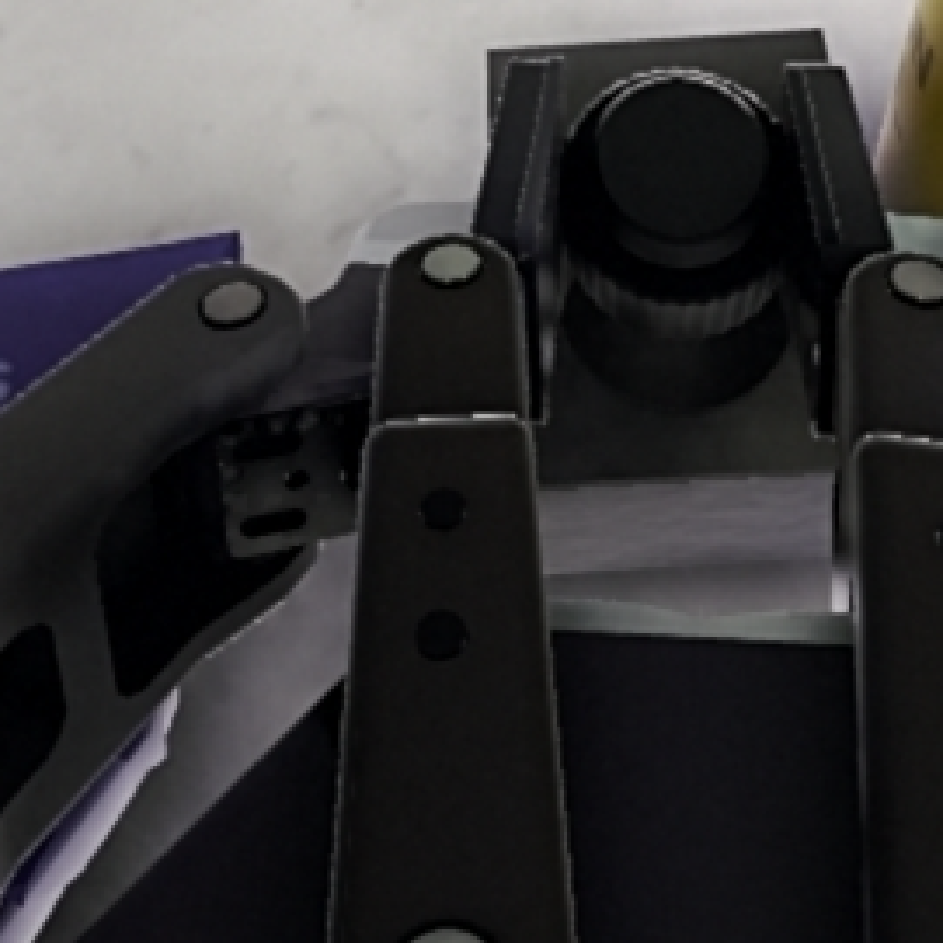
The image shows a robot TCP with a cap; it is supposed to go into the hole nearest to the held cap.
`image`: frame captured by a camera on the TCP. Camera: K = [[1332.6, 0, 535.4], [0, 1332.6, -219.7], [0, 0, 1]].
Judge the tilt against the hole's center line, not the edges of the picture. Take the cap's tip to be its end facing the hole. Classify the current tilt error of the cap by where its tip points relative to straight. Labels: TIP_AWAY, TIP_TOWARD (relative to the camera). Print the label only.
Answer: TIP_AWAY
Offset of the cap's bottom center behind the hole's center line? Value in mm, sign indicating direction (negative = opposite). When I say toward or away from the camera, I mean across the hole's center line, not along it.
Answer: +2
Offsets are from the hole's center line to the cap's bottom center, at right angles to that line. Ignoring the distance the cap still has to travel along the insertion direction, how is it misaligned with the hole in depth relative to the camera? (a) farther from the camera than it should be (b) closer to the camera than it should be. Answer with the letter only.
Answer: a
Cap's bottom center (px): [676, 221]
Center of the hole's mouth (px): [675, 287]
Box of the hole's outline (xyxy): [556, 179, 797, 410]
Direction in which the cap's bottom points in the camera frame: [0.07, 0.61, 0.79]
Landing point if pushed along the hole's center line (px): [673, 271]
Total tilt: 8.5°
